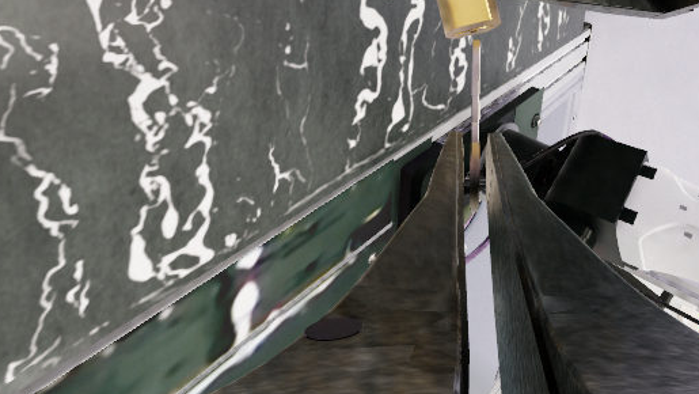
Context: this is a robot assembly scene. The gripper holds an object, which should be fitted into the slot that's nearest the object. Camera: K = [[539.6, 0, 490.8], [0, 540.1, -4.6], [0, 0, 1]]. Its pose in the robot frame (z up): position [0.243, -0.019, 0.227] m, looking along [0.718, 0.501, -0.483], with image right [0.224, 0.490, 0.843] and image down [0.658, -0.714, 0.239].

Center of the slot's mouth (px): (473, 31)
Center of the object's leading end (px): (476, 40)
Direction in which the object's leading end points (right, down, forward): [0.01, -0.99, 0.17]
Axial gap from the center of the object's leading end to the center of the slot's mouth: 2.9 mm
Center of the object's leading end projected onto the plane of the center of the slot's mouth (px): (473, 29)

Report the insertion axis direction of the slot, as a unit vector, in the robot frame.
[-0.61, 0.62, -0.49]

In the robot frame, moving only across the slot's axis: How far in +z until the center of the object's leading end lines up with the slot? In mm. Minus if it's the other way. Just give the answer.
-4.4

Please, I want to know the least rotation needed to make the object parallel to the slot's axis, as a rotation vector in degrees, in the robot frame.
[-11, -4, 9]

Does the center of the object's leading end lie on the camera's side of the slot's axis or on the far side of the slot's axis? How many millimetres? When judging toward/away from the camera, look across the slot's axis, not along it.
Can't tell exactly from this view: probably between 22.0 mm to the camera's side and 7.0 mm to the far side. I'd look again from closer, or from another side.

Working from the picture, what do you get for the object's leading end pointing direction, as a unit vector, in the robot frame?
[-0.52, 0.79, -0.31]

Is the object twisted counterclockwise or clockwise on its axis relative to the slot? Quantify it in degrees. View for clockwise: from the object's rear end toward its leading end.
Unclear from this view: somewhere between 21.0 degrees clockwise and 11.0 degrees counterclockwise. A closer look or another angle would help.

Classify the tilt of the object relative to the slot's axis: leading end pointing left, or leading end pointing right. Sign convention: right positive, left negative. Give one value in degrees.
14.8

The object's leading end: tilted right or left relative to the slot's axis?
Right

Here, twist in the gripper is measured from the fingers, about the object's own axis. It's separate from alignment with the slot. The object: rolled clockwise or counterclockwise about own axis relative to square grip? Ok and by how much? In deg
Can't tell exactly from this view: probably between 20.0 degrees clockwise and 11.0 degrees counterclockwise. A closer look or another angle would help.
